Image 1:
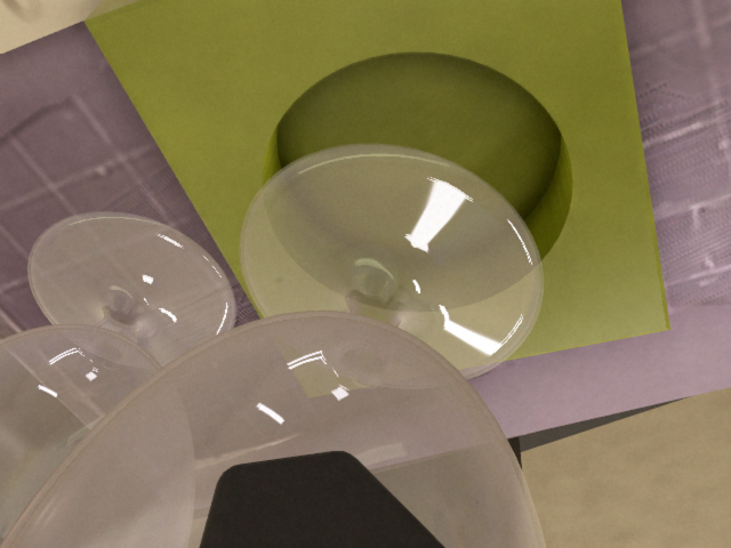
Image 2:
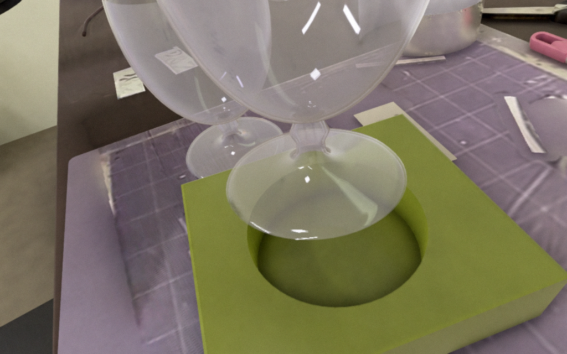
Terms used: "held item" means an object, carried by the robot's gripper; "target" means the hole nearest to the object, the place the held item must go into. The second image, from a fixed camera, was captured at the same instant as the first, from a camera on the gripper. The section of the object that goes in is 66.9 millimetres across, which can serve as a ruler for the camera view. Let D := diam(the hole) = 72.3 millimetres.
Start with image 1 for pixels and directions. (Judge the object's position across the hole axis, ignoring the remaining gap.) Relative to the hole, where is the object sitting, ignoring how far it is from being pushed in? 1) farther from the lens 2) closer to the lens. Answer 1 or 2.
1

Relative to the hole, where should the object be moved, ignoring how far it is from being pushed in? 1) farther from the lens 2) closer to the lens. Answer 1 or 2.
2

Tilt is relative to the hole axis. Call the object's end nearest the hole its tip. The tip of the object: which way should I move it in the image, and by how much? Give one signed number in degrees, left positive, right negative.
8°

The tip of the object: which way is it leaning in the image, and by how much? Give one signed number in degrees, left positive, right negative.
-8°

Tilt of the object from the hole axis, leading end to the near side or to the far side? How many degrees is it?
1° to the far side

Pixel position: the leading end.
[386, 278]

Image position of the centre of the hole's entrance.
[414, 198]

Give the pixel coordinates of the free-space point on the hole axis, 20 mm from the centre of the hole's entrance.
[412, 251]

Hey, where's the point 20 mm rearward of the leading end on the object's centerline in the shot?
[367, 340]

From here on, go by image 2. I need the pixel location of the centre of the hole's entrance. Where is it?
[333, 221]

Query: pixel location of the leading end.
[313, 175]

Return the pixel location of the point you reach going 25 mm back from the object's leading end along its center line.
[308, 116]

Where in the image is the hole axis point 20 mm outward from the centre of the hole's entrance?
[330, 188]

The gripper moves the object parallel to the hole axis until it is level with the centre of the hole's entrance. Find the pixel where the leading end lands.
[318, 212]

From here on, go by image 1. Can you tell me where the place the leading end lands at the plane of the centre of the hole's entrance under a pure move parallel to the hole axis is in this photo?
[391, 218]
